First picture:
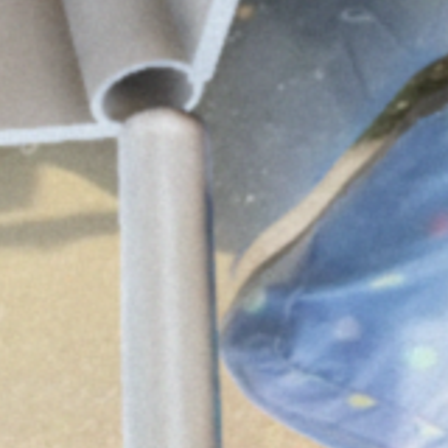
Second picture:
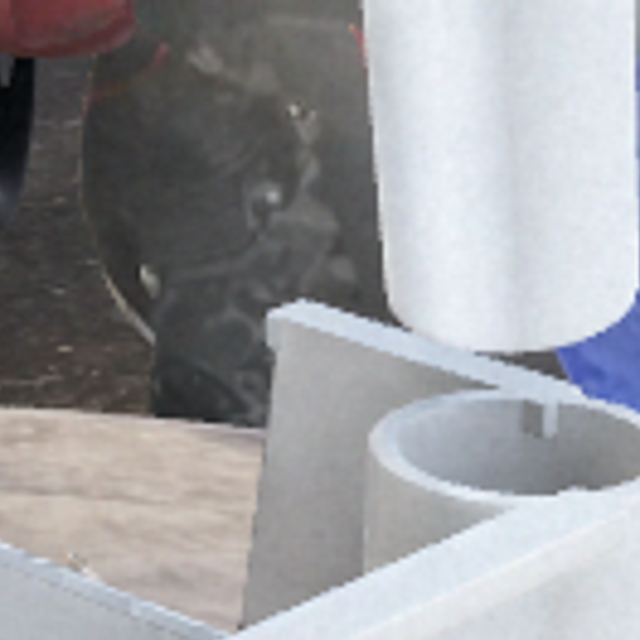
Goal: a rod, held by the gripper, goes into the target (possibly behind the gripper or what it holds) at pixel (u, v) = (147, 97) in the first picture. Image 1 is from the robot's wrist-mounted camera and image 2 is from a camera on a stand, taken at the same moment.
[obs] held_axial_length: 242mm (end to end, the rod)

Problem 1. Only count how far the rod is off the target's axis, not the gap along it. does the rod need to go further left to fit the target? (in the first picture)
yes

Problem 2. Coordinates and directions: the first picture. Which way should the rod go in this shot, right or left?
It should go left.

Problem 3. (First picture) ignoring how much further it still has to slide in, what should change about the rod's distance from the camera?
make it farther

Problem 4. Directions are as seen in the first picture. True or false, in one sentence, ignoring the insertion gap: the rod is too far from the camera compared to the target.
False, it is not too far from the camera.

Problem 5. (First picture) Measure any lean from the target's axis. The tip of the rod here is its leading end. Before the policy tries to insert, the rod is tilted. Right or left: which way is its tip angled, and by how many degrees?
Right, 11.6 degrees

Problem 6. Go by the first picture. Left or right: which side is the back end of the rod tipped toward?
Left

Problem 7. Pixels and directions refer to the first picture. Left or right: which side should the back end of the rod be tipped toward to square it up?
Right
